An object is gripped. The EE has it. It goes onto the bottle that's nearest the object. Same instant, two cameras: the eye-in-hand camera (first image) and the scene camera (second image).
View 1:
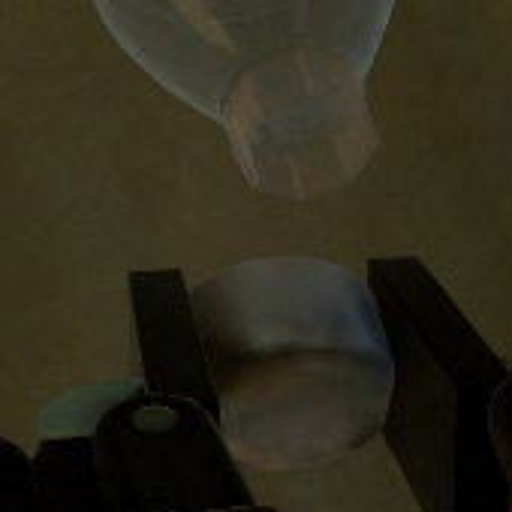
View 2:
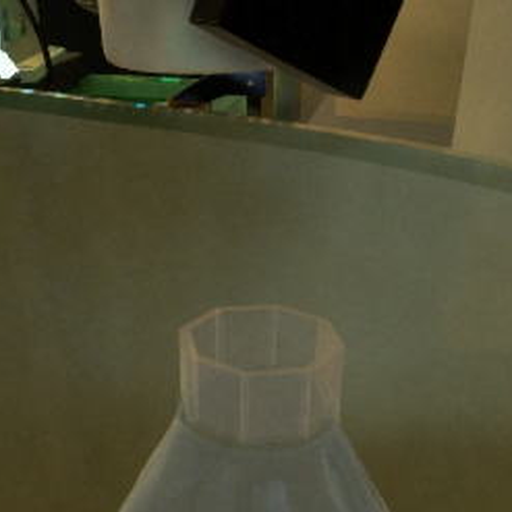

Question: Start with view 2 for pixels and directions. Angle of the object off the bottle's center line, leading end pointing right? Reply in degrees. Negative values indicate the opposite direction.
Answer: 2
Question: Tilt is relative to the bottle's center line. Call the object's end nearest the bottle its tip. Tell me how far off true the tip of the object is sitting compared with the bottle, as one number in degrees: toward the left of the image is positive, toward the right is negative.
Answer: -2°
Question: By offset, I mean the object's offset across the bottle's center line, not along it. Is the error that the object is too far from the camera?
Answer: Yes
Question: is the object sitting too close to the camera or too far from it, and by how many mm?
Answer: too far from the camera, 10.1 mm
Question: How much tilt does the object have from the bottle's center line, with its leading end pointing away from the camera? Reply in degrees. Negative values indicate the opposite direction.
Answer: -1
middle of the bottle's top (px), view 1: x=306, y=147
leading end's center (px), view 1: x=273, y=322
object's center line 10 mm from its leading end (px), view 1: x=285, y=384
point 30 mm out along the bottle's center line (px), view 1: x=353, y=293
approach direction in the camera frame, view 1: [-0.07, -0.61, 0.79]
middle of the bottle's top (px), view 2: x=260, y=337
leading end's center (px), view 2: x=216, y=58
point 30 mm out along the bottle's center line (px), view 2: x=268, y=108
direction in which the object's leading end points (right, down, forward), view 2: [0.03, 0.86, 0.51]
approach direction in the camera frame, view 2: [-0.01, 0.85, 0.52]
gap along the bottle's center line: 34.0 mm
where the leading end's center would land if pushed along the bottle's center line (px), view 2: x=215, y=306
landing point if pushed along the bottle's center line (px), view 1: x=230, y=152
